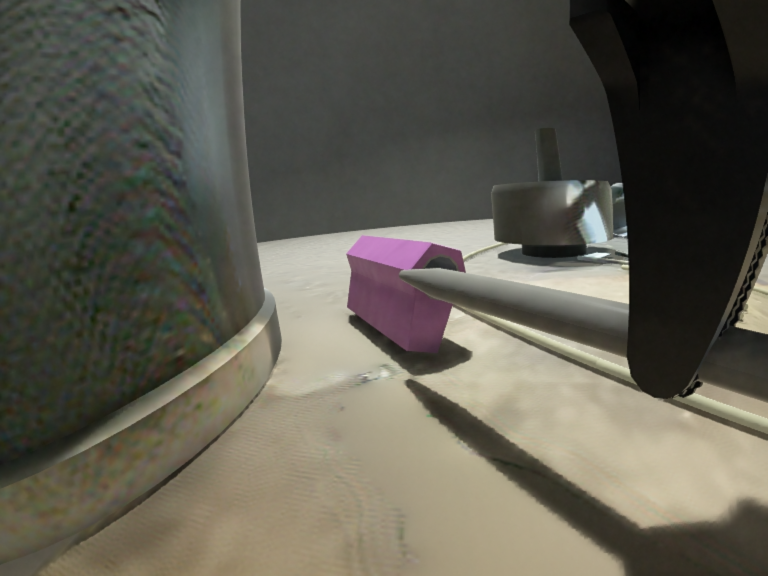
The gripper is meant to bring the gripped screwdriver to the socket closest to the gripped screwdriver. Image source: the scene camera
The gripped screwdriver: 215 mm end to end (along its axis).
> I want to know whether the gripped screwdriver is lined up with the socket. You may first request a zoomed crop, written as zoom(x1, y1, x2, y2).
zoom(340, 220, 520, 400)
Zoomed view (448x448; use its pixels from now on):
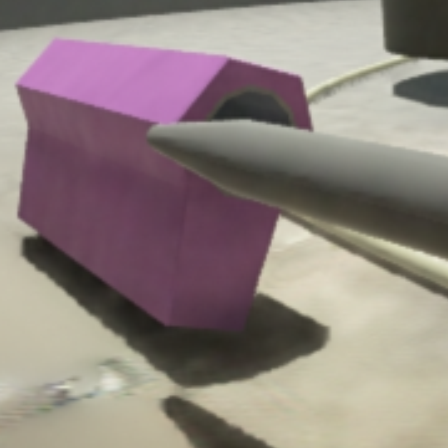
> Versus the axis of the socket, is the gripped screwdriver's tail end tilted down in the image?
no
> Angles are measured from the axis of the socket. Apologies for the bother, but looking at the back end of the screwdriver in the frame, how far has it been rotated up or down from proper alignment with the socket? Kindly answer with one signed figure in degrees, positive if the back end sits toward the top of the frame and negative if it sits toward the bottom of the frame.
+2°
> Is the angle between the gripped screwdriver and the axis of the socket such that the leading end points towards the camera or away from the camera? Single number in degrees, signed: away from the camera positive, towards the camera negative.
-1
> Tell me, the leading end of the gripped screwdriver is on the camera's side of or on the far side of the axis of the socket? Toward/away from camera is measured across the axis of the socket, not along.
camera's side
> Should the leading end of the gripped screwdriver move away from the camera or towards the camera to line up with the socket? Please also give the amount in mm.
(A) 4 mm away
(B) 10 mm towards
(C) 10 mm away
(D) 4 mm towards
C
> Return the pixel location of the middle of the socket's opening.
[250, 143]
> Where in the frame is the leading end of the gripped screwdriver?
[158, 137]
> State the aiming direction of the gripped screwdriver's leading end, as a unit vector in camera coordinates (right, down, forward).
[-0.42, -0.14, 0.90]
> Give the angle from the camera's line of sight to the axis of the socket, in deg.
33 degrees
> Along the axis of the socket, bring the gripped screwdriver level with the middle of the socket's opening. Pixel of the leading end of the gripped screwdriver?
[153, 135]
